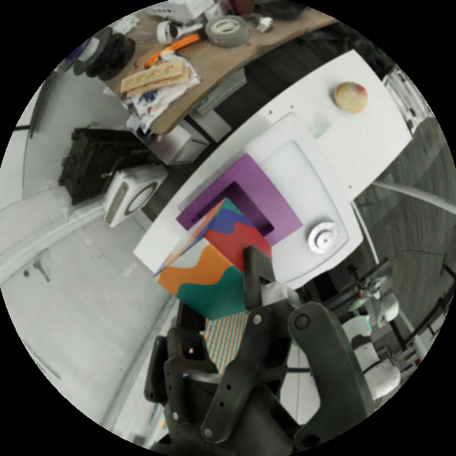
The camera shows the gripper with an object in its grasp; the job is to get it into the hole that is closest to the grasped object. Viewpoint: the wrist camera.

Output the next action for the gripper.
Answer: Tilt the object's tail end 5 degrees to the near side, pivoting on its leading end. Move the object 4.2 mm to the near side. Then slide it straight in.

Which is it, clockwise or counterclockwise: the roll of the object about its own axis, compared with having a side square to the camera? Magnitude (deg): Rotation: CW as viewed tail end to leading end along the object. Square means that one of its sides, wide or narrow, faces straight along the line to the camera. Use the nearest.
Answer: clockwise, 31 degrees

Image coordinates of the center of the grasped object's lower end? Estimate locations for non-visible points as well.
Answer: [225, 240]

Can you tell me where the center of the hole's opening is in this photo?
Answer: [231, 224]

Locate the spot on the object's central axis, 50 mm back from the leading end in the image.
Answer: [210, 284]

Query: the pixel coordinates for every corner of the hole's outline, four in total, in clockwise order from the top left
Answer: [190, 219], [234, 180], [275, 229], [229, 260]

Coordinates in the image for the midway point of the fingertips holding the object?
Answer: [222, 267]

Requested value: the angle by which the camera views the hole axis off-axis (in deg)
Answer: 24 degrees

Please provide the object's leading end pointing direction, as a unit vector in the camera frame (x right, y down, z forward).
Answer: [0.17, -0.49, 0.86]

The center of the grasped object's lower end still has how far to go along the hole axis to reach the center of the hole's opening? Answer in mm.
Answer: 27.4 mm

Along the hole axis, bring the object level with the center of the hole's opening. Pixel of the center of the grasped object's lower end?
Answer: [230, 227]
